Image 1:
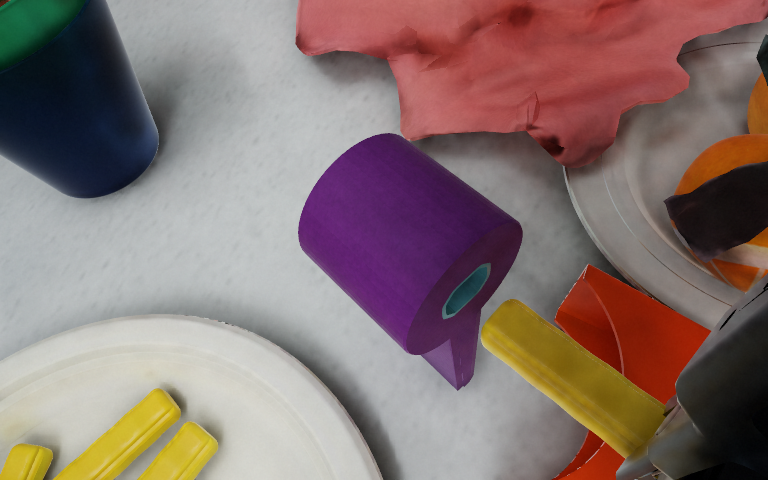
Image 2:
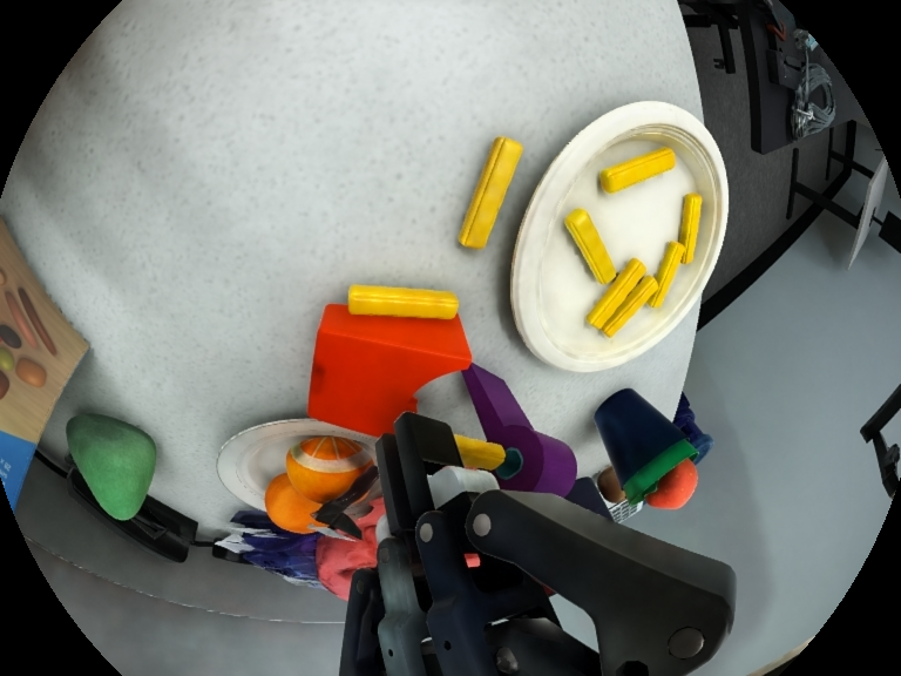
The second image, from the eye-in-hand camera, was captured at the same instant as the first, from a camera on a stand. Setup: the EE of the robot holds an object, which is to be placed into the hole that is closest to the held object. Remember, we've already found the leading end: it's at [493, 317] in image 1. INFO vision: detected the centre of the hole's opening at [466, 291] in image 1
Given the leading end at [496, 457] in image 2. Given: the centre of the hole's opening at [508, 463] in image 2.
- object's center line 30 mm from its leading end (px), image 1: [610, 405]
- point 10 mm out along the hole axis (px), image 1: [500, 319]
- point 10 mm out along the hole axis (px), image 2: [496, 460]
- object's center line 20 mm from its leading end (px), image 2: [466, 452]
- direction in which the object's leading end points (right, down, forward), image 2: [0.73, 0.37, 0.57]
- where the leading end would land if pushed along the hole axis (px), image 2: [506, 460]
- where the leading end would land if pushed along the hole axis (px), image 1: [467, 295]
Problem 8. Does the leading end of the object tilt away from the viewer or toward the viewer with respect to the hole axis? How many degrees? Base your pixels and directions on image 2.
toward, 3°
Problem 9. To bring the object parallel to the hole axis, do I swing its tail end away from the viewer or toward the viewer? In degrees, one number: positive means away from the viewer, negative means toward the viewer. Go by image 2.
-3
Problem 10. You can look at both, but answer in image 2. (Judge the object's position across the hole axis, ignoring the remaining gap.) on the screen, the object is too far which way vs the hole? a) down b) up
b
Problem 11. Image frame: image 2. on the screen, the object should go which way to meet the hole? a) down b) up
a
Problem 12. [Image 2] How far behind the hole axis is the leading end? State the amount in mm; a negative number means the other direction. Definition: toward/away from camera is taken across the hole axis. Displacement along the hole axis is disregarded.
2
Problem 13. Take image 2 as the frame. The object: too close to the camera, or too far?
Too far
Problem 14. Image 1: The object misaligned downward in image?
Yes
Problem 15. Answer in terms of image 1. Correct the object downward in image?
No
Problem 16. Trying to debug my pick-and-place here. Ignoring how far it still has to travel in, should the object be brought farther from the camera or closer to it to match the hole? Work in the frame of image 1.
Closer
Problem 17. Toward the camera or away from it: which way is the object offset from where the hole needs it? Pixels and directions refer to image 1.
Away
